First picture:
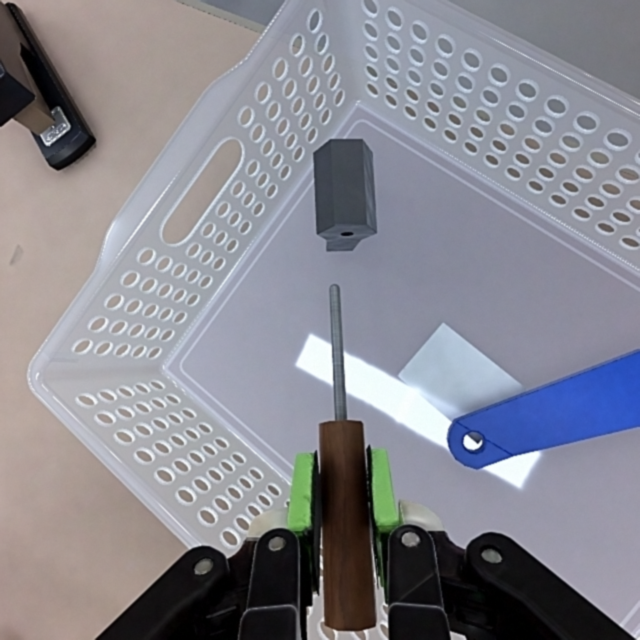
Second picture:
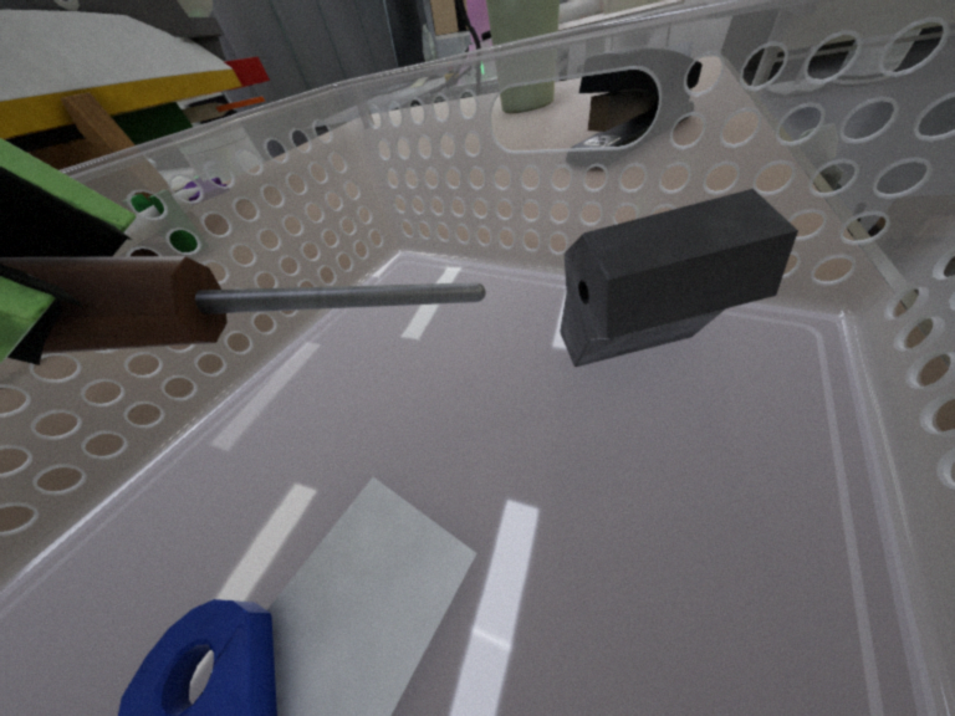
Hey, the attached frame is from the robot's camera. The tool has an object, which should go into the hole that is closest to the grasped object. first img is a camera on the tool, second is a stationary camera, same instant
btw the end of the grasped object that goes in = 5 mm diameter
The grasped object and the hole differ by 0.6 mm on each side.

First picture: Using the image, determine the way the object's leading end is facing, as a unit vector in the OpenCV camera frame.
[-0.03, -0.92, 0.38]
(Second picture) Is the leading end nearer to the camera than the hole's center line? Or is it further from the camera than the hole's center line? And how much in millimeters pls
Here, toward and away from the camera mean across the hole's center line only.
3.5 mm further
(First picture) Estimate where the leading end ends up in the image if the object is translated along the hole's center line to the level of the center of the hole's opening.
(332, 233)
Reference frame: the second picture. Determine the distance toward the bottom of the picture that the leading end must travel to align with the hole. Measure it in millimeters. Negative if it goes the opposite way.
6.3
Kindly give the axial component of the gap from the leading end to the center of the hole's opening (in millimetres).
23.7
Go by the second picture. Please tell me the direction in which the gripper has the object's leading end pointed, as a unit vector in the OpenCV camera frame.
[0.97, -0.09, 0.23]
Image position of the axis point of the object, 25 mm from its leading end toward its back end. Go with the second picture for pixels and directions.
(385, 295)
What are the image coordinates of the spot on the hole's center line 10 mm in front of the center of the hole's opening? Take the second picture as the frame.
(544, 302)
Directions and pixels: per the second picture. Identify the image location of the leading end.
(485, 292)
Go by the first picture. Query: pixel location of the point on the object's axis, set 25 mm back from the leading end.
(336, 335)
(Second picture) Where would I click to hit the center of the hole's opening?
(583, 292)
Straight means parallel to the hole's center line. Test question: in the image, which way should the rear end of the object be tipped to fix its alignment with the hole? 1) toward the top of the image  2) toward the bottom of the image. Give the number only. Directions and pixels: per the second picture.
2
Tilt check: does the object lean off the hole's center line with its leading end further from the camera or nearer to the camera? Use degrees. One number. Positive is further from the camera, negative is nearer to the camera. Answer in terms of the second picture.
13
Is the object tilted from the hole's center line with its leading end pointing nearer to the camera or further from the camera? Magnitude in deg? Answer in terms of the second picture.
13° further
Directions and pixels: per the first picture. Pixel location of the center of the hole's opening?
(347, 234)
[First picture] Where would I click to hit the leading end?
(334, 284)
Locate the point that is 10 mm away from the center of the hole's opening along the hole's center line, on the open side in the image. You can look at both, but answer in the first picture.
(348, 255)
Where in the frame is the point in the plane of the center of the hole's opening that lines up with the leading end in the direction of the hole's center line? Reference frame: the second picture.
(573, 269)
